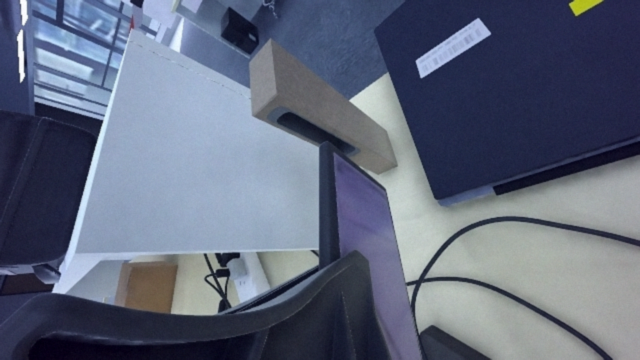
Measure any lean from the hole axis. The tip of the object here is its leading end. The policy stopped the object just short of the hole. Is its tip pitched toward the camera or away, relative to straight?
Its tip is pitched away from the camera.
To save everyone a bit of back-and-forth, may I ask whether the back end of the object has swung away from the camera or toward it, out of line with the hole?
Toward
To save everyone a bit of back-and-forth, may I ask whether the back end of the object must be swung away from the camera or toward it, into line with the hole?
Away
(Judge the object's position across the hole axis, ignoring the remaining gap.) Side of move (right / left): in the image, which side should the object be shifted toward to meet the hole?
Left
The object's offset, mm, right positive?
22.0 mm
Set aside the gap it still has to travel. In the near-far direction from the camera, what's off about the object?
It's too far from the camera.
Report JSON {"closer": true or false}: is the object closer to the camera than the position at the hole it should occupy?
{"closer": false}
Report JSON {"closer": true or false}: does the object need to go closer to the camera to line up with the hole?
{"closer": true}
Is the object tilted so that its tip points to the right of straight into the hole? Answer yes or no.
yes
